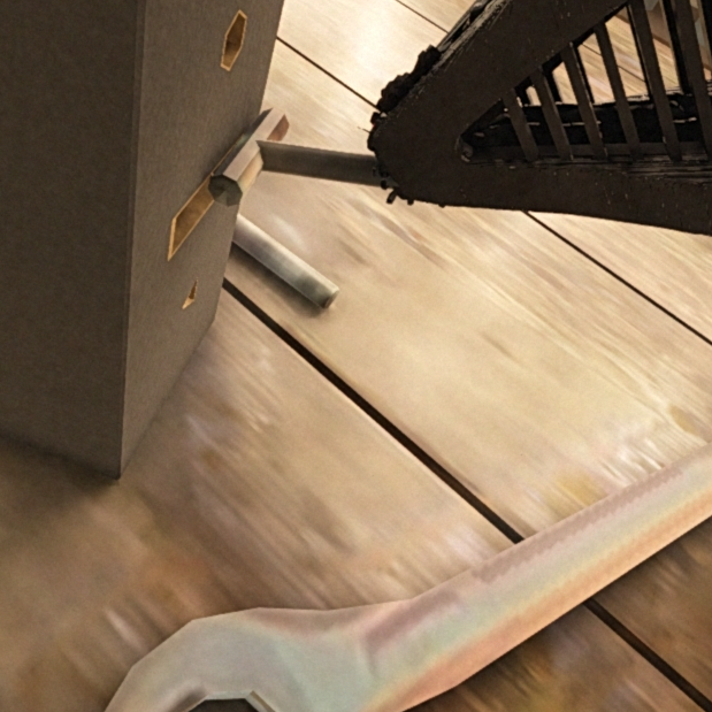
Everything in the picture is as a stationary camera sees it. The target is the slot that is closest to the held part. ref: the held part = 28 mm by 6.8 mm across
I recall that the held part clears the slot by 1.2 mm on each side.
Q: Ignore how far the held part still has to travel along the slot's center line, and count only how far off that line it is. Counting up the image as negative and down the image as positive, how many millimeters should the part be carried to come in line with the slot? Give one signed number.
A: +9 mm
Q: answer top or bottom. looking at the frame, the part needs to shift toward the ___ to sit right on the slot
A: bottom
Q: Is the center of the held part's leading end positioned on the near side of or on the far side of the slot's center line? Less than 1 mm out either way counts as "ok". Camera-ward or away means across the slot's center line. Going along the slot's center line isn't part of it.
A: Far side
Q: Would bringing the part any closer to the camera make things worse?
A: No
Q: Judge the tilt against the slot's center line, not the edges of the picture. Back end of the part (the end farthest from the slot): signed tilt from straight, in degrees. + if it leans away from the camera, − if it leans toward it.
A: -10°
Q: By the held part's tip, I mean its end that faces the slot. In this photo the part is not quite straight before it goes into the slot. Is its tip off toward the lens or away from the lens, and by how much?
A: Away from the lens, 10°
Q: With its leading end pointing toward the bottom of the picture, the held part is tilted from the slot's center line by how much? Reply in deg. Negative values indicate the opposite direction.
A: 14
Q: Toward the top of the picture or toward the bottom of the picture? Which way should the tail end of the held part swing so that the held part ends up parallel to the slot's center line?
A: Down
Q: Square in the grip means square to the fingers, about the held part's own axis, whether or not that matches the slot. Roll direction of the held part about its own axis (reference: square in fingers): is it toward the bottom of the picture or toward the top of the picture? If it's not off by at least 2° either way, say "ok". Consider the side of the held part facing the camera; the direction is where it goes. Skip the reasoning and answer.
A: ok
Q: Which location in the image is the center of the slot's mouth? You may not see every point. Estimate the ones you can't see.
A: x=208, y=192
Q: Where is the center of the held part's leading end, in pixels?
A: x=235, y=151
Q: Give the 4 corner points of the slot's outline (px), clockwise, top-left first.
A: x=241, y=137, x=234, y=172, x=171, y=255, x=176, y=217
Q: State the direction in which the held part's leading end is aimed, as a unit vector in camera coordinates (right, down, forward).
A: [-0.97, -0.17, 0.14]
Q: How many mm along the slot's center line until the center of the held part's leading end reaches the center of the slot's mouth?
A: 2 mm
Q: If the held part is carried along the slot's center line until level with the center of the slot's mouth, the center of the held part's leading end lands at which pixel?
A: x=228, y=148
